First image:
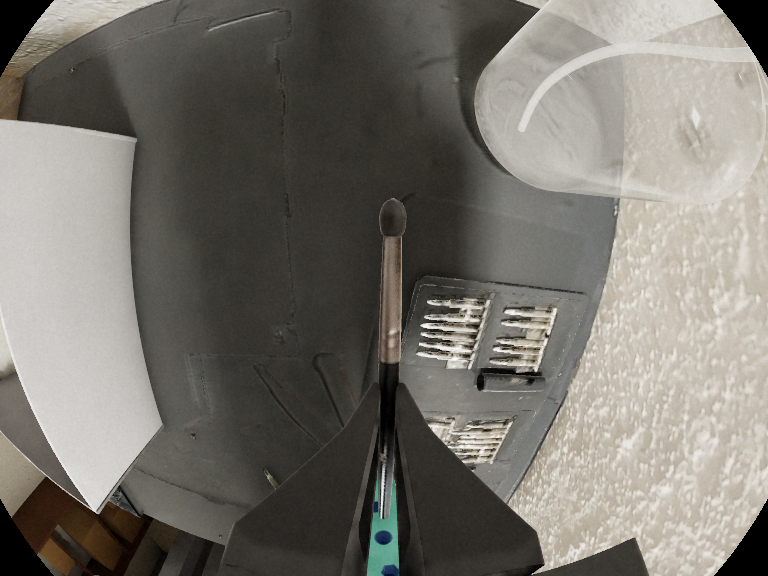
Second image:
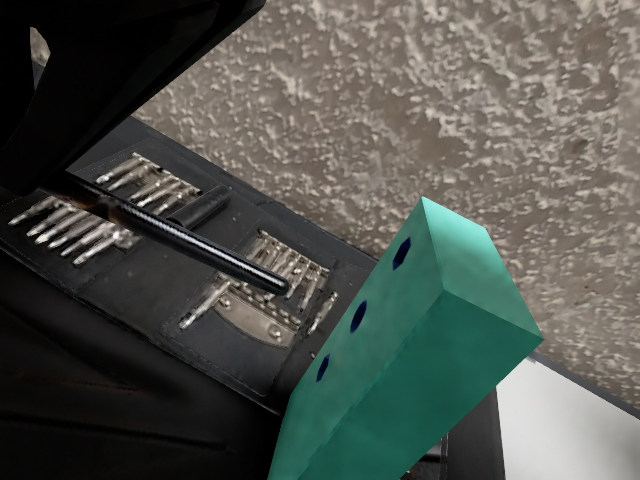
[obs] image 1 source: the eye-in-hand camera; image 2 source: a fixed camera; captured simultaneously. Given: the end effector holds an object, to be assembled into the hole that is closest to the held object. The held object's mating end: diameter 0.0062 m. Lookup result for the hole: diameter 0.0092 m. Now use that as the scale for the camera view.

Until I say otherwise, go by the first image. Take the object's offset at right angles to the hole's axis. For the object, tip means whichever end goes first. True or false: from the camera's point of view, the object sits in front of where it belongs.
False
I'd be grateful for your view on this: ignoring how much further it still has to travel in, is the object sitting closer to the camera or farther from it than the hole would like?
farther
